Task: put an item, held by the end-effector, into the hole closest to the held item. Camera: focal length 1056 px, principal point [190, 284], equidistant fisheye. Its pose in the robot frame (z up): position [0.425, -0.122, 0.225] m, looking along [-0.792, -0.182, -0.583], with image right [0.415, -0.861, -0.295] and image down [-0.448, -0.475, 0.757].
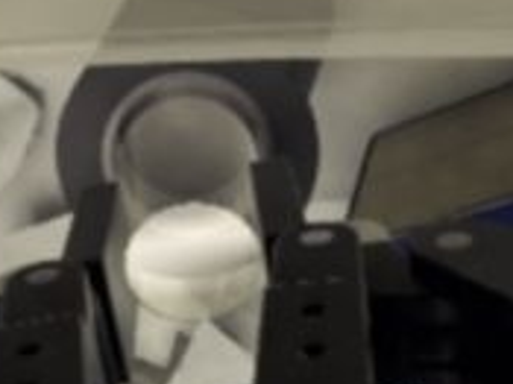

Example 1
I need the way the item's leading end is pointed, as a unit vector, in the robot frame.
[-0.44, 0.12, -0.89]

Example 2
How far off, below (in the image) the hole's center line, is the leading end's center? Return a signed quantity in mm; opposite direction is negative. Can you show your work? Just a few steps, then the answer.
Leading end at [187, 160], hole at [187, 156]
Gap along the axis ≈ 4.6 mm
Pushed straight in, it lands at [187, 154]
Its miss has a component of 1.3 px up in the image
Scale that way ≈ 4.91 px/mm
Offset = 1.3 / 4.91 = 0.3 mm
So: -0.3

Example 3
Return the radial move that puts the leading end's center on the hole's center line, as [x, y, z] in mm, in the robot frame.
[-0.2, -0.1, 0.1]

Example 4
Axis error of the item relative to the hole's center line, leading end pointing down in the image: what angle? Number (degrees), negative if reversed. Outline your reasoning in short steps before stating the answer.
Leading end at [187, 160]
30 mm back along its center line: [192, 236]
If it were straight, that would be at [187, 204]
The difference has a component of 33.3 px down in the image
At about 5.71 px/mm, that's 33.3 / 5.71 = 5.8 mm
Its rear end leans asin(5.8 / 30) = 11° that way, so its leading end points up in the image
So: -11

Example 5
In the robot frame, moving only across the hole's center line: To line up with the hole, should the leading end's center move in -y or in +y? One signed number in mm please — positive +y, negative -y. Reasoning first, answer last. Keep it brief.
Move right ≈ 0.0 mm, along [0.41, -0.86, -0.30]
Move down in the image ≈ 0.3 mm, along [-0.70, -0.51, 0.50]
y: 0.0 × -0.86 + 0.3 × -0.51 = -0.2 mm
So: -0.2

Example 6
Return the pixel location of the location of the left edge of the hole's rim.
[110, 156]

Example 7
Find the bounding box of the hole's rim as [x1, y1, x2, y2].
[111, 80, 263, 228]

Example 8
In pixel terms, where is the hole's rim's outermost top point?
[187, 80]

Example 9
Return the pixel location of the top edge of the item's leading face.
[187, 96]

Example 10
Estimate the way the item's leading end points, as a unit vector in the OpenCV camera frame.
[-0.03, -0.53, 0.85]

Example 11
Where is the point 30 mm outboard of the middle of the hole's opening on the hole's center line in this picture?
[187, 198]

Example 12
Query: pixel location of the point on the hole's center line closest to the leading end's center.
[187, 161]
